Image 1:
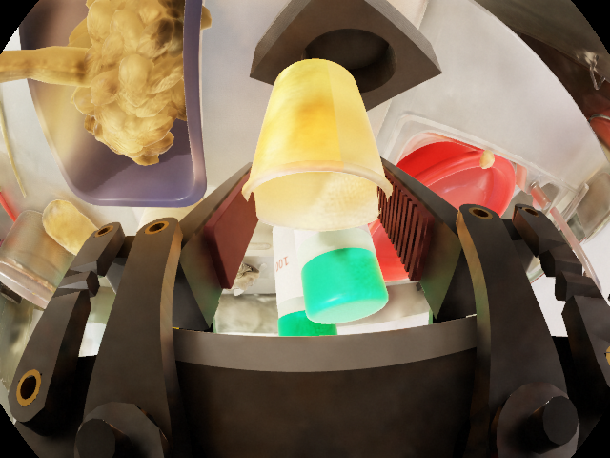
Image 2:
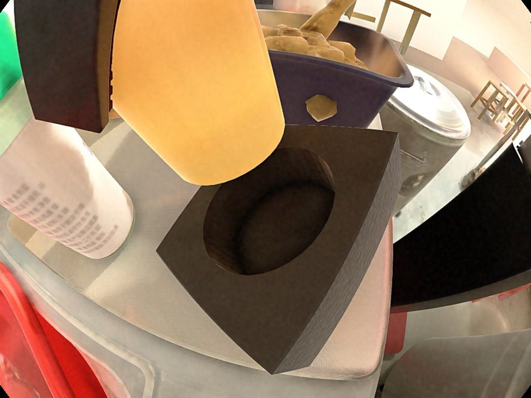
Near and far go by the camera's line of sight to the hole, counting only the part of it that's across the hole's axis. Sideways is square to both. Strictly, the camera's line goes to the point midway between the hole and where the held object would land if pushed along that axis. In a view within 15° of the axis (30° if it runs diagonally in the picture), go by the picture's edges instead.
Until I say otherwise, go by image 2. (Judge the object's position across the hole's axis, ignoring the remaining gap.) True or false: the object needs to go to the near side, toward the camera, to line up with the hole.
True

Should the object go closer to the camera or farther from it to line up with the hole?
Closer

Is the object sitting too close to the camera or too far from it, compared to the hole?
Too far

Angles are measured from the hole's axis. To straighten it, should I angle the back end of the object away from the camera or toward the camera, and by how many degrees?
Away from the camera, 6.7 degrees

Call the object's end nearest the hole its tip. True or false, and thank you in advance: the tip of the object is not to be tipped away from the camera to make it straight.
True

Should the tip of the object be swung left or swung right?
It should be swung right.
